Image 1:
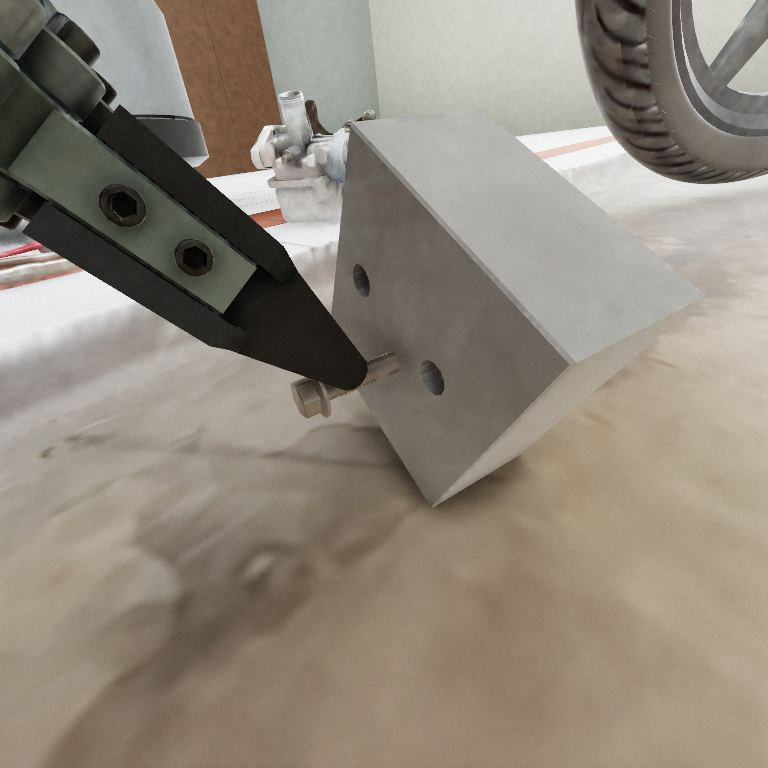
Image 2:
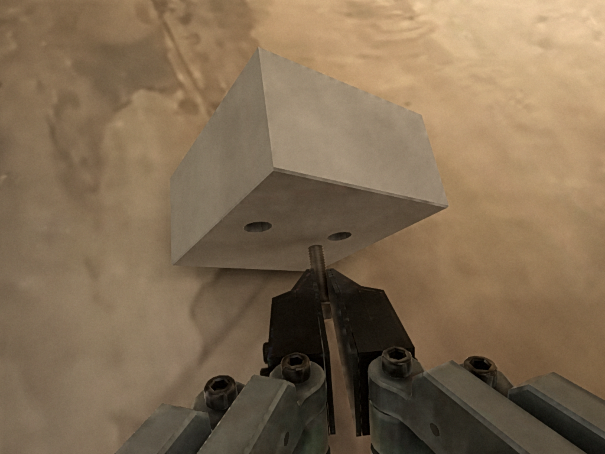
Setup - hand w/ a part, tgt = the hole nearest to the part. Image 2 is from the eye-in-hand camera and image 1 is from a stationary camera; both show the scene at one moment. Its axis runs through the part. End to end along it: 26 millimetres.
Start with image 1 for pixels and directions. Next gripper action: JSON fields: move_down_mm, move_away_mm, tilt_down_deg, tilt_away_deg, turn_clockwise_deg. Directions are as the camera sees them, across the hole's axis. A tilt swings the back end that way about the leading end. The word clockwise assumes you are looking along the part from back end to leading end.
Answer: {"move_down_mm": 7.2, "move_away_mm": -7.1, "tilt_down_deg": 0, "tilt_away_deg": -1, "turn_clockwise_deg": 0}

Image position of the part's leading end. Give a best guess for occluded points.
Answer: (395, 361)

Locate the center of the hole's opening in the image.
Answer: (432, 377)

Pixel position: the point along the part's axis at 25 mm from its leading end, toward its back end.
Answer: (303, 398)

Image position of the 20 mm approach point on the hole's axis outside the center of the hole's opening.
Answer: (359, 409)

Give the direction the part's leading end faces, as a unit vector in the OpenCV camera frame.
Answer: [0.85, -0.36, 0.40]

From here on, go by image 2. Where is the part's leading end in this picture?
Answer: (315, 246)

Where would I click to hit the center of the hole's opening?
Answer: (339, 236)

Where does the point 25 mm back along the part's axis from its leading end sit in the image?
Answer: (325, 316)

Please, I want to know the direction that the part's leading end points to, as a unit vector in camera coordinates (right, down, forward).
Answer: [-0.13, -0.93, 0.35]

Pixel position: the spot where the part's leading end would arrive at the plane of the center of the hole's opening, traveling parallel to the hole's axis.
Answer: (313, 237)

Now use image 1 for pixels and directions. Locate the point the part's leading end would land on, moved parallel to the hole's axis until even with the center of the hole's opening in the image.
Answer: (407, 356)

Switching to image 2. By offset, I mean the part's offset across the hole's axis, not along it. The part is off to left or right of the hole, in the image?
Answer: Left

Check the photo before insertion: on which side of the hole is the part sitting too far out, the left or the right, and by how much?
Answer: The left, 9 mm
